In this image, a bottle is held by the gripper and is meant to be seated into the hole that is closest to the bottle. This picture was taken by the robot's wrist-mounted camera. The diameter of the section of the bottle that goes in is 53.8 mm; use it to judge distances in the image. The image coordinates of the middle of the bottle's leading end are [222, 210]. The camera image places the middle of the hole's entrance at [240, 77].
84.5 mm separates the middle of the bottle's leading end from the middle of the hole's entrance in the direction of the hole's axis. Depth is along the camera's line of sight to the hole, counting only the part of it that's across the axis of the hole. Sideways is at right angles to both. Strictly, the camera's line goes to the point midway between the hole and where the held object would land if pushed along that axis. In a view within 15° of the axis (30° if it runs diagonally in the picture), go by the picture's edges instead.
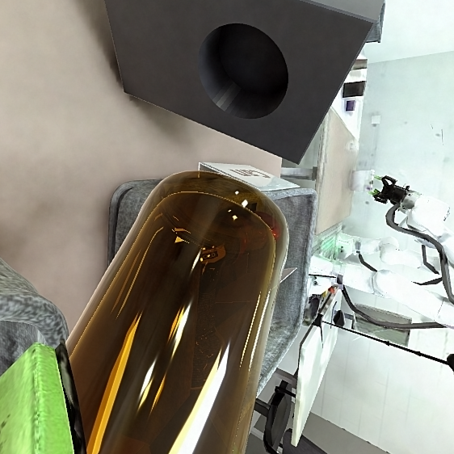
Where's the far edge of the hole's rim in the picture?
[222, 110]
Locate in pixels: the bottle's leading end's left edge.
[165, 180]
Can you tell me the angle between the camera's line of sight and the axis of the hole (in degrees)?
35.9°
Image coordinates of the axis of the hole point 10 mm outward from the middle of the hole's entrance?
[233, 86]
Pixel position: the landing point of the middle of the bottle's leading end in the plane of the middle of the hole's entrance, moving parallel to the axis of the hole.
[287, 93]
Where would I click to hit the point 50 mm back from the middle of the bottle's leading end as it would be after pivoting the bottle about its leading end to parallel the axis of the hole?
[149, 340]
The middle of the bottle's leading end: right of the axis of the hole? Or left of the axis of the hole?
right
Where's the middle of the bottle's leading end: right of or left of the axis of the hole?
right
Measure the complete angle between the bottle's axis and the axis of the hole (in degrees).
7.1°
